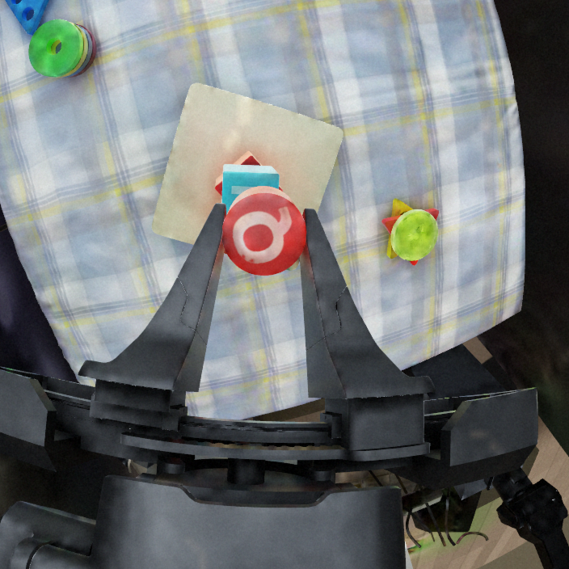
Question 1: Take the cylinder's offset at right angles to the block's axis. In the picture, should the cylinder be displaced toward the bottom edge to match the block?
No
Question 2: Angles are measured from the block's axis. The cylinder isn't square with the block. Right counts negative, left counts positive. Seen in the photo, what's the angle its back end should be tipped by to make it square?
-4°
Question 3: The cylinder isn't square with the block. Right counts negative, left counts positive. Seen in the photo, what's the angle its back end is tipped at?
4°
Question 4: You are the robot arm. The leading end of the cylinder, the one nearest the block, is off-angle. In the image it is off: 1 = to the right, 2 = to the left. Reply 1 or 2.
1
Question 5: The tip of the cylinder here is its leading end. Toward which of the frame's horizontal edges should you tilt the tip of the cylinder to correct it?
Toward the top edge
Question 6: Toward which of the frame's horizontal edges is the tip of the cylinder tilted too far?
Toward the bottom edge
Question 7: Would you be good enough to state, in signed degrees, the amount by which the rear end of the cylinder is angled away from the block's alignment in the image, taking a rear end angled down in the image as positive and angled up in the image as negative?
-5°
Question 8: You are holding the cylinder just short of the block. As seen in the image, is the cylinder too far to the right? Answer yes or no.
Yes
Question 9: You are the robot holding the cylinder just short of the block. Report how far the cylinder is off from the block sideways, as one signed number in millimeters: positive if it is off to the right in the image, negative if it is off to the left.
+3.6 mm
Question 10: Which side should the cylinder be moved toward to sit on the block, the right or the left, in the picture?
left
